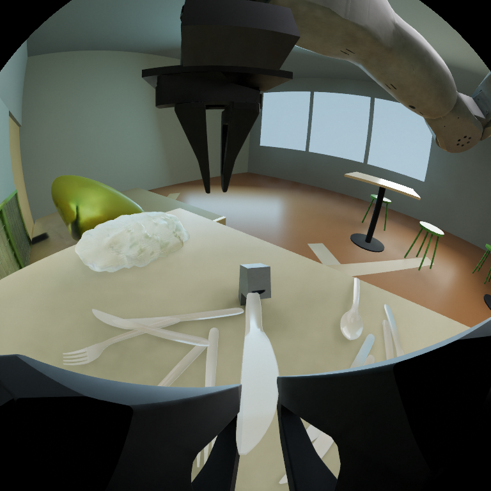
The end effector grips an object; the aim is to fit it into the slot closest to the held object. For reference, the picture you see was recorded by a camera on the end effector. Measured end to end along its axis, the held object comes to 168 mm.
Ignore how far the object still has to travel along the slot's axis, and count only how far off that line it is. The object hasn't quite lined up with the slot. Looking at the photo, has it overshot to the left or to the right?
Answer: It has overshot to the left.
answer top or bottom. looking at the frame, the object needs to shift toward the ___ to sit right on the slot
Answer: bottom
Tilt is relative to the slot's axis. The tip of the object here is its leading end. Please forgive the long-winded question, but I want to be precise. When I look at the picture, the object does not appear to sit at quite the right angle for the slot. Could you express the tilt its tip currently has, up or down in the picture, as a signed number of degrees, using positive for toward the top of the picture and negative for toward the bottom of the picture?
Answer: +1.8°
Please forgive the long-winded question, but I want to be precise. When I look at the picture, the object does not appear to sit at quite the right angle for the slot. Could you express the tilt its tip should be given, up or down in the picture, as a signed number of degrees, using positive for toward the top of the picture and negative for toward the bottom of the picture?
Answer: -1.8°
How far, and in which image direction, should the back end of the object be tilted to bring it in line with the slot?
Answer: 14.7° to the right
